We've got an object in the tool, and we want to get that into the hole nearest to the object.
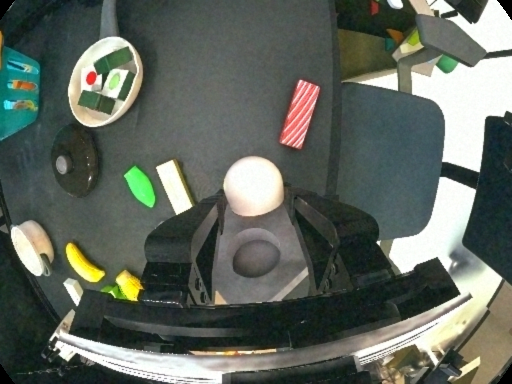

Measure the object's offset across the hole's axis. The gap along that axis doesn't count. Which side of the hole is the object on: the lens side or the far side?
the far side
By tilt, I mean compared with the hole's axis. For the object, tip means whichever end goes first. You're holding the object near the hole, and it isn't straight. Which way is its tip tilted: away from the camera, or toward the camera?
toward
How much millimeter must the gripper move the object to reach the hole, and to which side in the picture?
13.0 mm to the left
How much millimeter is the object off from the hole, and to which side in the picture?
13.0 mm to the right
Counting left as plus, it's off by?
-13.0 mm
